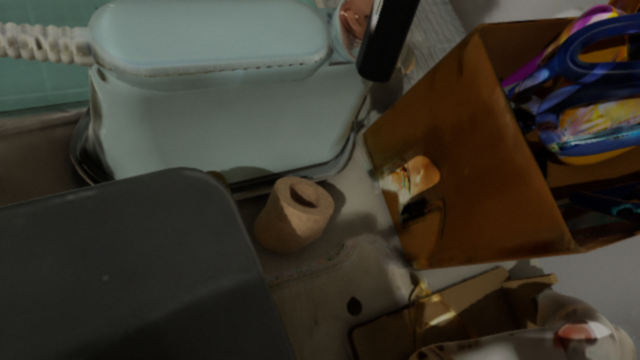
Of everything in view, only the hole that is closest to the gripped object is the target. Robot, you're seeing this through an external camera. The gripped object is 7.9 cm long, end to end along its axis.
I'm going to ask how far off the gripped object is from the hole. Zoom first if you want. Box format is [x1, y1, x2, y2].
[180, 0, 490, 310]
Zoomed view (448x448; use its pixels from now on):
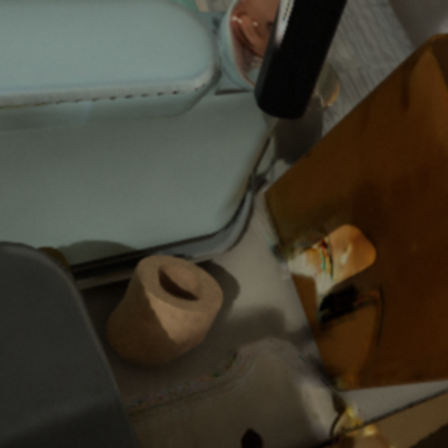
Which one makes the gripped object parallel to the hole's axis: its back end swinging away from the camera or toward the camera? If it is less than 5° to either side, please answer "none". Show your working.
If it were straight, the gripped object would be seen about 79° from end-on
It's seen about 66° from end-on
Its back end leans 79 - 66 = 13° toward the camera, so its leading end points away from the camera
Final answer: Away
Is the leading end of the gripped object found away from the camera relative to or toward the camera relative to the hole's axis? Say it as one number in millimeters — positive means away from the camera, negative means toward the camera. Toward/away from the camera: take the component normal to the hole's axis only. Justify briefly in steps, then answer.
Leading end at (278, 104), hole at (180, 282)
Gap along the axis ≈ 80.2 mm
Pushed straight in, it lands at (190, 292)
Its miss has a component of 5.4 px toward the camera
Scale that way ≈ 1.29 px/mm
Offset = 5.4 / 1.29 = 4.2 mm
Final answer: -4.2
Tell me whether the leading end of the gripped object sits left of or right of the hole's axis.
Right
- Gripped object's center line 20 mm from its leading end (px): (297, 45)
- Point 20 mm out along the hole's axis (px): (198, 241)
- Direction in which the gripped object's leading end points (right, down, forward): [-0.20, 0.72, 0.66]
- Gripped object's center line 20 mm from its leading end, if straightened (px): (306, 44)
